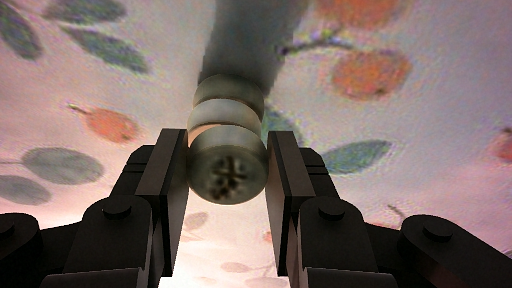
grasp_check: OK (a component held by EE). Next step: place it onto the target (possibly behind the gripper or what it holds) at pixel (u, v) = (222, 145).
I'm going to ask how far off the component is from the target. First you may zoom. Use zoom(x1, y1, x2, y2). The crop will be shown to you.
zoom(130, 50, 290, 210)
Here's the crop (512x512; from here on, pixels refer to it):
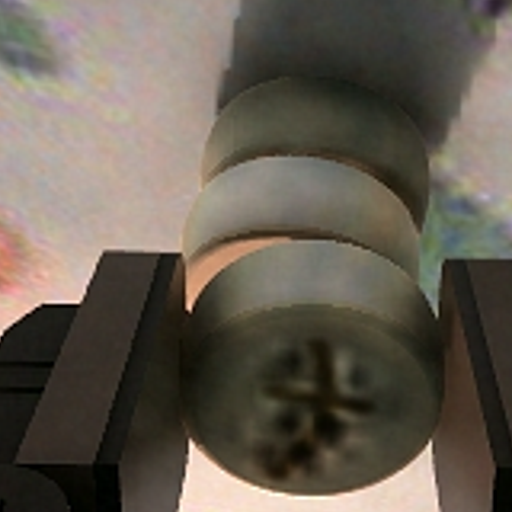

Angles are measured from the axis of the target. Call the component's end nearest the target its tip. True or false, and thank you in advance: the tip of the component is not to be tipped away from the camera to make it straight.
True

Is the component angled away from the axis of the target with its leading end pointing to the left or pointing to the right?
Left

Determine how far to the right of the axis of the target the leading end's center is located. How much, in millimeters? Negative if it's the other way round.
2.1

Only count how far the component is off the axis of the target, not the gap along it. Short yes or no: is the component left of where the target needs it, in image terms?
No

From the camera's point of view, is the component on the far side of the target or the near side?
The near side

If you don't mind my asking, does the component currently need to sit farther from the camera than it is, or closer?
farther
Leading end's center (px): x=312, y=338
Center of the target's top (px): x=294, y=304
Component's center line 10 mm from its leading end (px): x=312, y=408
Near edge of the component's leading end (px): x=323, y=233
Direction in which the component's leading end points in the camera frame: [-0.05, -0.60, 0.80]
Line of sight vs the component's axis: 38.7 degrees
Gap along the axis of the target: 7.1 mm
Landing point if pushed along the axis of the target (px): x=319, y=278
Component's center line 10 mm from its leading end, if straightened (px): x=301, y=429
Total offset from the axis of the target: 5.4 mm
